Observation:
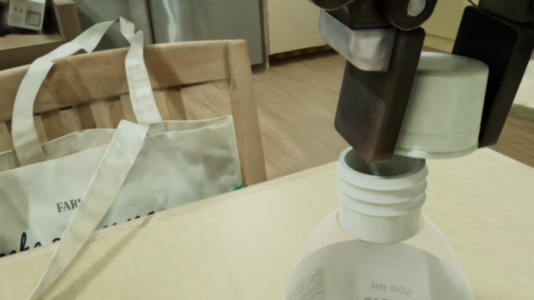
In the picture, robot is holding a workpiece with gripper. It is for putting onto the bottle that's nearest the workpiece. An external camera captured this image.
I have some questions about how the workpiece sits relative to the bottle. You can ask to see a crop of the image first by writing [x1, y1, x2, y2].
[254, 10, 534, 290]
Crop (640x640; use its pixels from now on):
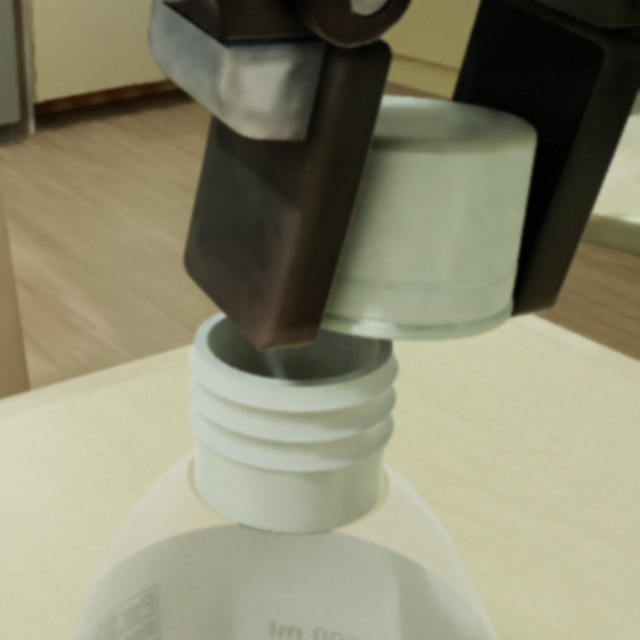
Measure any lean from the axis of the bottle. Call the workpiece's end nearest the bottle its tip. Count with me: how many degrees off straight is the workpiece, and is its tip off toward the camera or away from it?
5 degrees, toward the camera.
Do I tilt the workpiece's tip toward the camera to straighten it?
No.
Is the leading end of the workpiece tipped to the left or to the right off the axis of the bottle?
left
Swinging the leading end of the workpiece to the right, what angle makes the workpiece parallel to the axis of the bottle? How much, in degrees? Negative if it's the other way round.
4
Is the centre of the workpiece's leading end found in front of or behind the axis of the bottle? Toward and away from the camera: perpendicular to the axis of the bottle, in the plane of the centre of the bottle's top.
behind
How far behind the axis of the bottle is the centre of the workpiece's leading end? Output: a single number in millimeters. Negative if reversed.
4
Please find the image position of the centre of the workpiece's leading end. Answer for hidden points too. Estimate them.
[377, 295]
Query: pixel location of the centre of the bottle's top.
[291, 340]
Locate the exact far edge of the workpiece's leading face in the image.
[374, 259]
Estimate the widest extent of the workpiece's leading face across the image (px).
263
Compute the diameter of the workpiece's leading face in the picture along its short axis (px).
80
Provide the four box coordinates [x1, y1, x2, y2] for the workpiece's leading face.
[250, 257, 510, 342]
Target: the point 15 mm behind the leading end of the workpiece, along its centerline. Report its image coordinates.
[392, 182]
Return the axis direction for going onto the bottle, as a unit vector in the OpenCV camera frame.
[0.06, 0.90, 0.42]
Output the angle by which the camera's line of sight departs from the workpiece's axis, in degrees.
71
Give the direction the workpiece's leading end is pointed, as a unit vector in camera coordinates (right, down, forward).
[-0.02, 0.93, 0.36]
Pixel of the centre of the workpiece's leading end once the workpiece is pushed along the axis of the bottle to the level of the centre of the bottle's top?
[374, 329]
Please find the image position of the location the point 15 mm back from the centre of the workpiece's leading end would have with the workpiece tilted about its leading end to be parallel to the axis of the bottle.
[385, 184]
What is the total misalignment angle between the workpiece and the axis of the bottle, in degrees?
6
